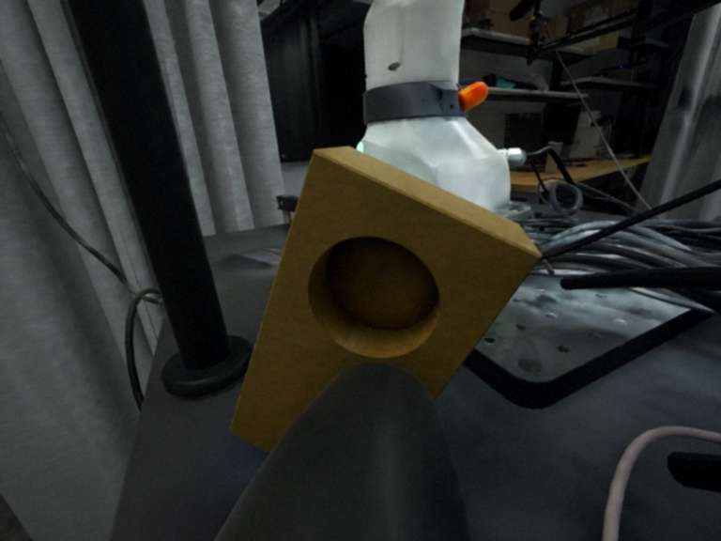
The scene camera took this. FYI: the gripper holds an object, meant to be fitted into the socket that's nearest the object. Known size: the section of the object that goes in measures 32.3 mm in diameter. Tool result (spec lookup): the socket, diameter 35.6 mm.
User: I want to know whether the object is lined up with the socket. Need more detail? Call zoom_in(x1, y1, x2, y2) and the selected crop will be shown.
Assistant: zoom_in(250, 131, 660, 541)
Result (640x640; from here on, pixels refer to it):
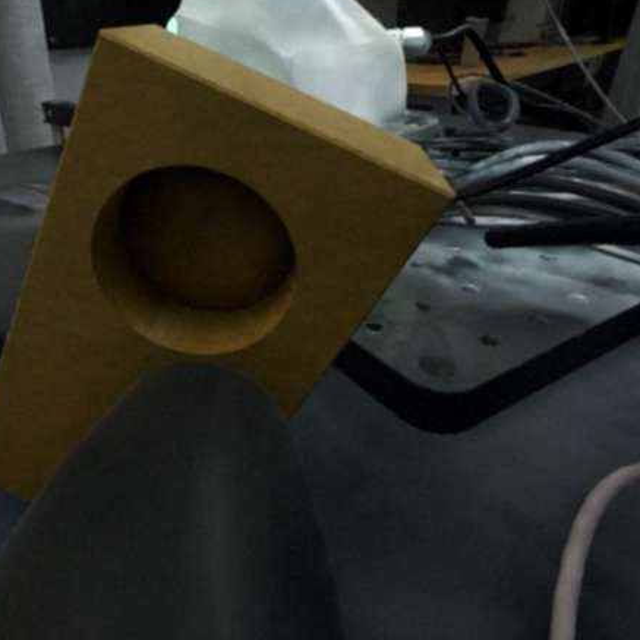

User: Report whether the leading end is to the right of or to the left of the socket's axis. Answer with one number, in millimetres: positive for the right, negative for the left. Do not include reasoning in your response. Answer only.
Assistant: +11.0

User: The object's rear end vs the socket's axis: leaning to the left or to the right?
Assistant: right

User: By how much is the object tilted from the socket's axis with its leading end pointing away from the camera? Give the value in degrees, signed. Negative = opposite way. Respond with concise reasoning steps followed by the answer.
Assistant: If it were straight, the object would be seen about 46° from end-on
It's seen about 49° from end-on
Its rear end leans 49 - 46 = 3° further from the camera, so its leading end points nearer to the camera
Answer: -3

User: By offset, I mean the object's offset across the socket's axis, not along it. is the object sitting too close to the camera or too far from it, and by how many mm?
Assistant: too far from the camera, 15.3 mm

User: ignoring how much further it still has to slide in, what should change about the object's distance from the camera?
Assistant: make it closer

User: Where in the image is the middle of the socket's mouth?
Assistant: x=188, y=266

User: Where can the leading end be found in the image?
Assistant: x=206, y=419

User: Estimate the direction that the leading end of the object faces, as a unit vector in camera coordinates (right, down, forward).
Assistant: [0.23, -0.43, 0.87]

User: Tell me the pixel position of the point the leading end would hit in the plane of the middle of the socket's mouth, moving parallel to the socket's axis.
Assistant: x=223, y=357
